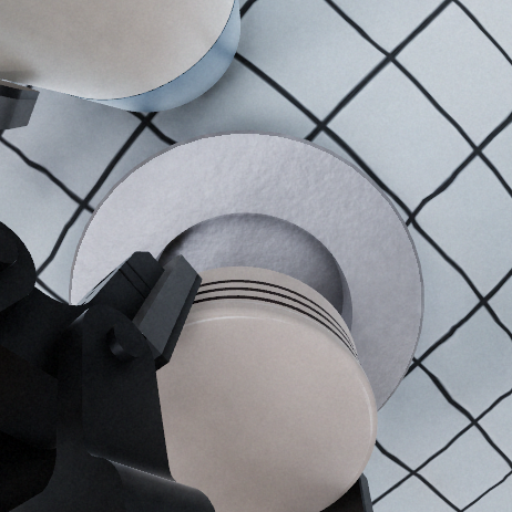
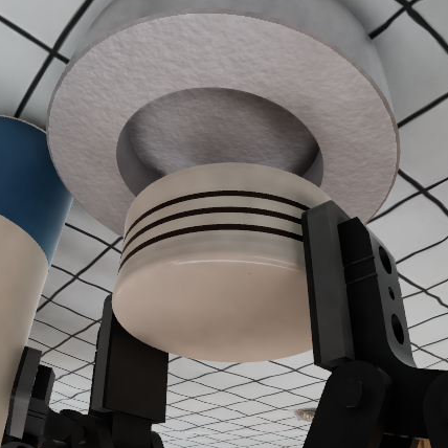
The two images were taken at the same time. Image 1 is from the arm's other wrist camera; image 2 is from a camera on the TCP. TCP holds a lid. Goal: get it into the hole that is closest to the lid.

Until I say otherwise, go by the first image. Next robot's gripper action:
Swing the lid's back end 4° to the near side, pivoting on its leading end. Move the lid 7.1 mm to the near side. Then push it straight in.
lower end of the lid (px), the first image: (240, 379)
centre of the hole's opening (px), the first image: (245, 320)
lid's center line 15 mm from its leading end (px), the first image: (238, 412)
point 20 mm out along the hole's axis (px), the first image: (244, 347)
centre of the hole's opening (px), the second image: (218, 171)
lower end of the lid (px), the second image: (234, 238)
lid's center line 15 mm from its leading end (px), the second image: (233, 283)
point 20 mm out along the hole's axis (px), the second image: (211, 220)
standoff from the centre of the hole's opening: 25.2 mm
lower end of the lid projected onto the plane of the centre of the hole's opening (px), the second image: (240, 174)
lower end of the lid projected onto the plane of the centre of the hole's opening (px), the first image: (242, 341)
